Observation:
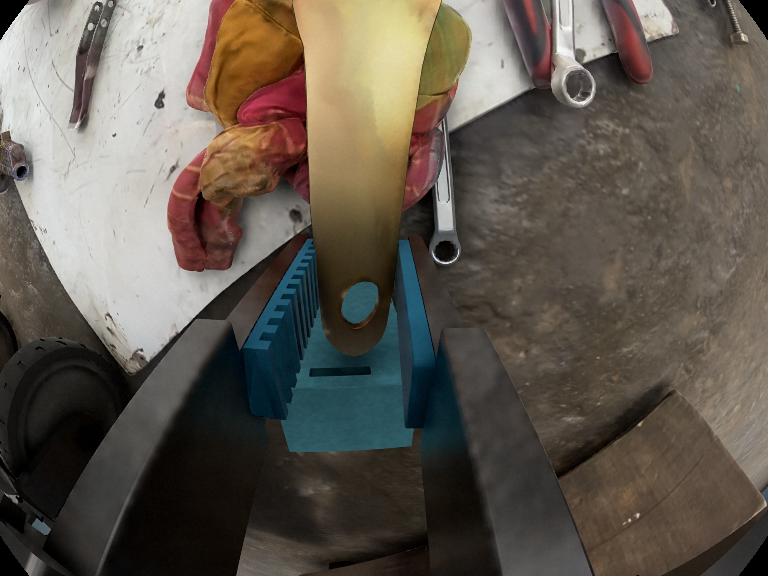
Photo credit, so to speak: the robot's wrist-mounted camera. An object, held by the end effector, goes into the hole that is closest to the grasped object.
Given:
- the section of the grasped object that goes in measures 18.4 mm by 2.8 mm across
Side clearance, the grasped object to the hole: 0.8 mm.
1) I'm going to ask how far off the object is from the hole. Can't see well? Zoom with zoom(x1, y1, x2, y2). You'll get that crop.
zoom(180, 80, 510, 410)
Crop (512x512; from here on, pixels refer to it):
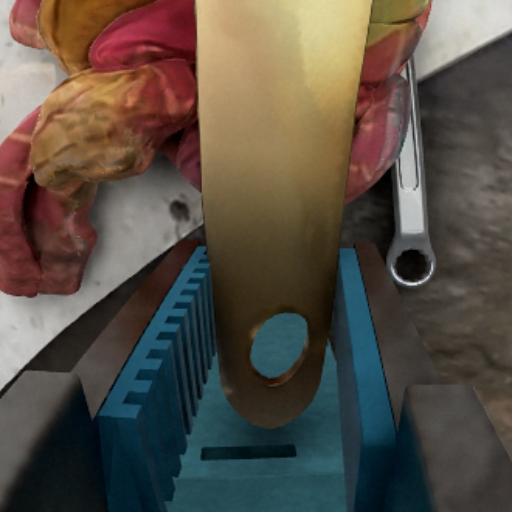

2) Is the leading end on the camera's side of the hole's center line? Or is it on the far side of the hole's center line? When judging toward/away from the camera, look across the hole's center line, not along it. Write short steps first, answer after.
Leading end at [270, 424], hole at [248, 452]
Gap along the axis ≈ 9.0 mm
Pushed straight in, it lands at [272, 460]
Its miss has a component of 8.4 px towards the camera
Scale that way ≈ 3.08 px/mm
Offset = 8.4 / 3.08 = 2.7 mm
=> camera's side

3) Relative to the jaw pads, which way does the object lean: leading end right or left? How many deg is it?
left, 1 degree

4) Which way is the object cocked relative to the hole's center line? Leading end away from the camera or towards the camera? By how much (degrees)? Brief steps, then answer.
If it were straight, the object would be seen about 54° from end-on
It's seen about 52° from end-on
Its back end leans 54 - 52 = 2° towards the camera, so its leading end points away from the camera
=> away, 2 degrees

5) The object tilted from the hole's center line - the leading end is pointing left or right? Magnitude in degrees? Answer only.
left, 1 degree
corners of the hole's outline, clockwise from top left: [201, 447], [295, 444], [296, 457], [200, 460]
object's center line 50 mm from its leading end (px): [270, 157]
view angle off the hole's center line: 51 degrees
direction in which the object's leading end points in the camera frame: [-0.04, 0.90, 0.44]
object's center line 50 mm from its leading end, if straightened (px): [267, 156]
